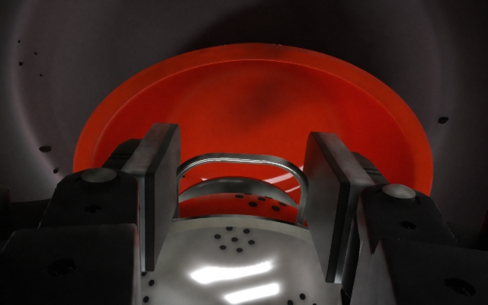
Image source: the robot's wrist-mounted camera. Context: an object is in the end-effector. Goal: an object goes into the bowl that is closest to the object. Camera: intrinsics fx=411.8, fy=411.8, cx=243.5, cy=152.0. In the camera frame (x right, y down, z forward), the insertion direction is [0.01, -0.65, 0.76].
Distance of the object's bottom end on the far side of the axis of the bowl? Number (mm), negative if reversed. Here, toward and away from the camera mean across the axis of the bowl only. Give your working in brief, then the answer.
Leading end at (235, 226), bowl at (251, 205)
Gap along the axis ≈ 19.7 mm
Pushed straight in, it lands at (236, 192)
Its miss has a component of 13.4 px to the near side
Scale that way ≈ 1.49 px/mm
Offset = 13.4 / 1.49 = 9.0 mm
Final answer: -9.0

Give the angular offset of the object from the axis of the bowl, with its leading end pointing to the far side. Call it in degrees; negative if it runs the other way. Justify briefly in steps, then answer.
If it were straight, the object would be seen about 51° from end-on
It's seen about 49° from end-on
Its tail end leans 51 - 49 = 2° to the near side, so its leading end points to the far side
Final answer: 2
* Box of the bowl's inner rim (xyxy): [84, 56, 423, 293]
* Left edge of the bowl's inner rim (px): (87, 203)
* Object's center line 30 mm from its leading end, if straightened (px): (232, 292)
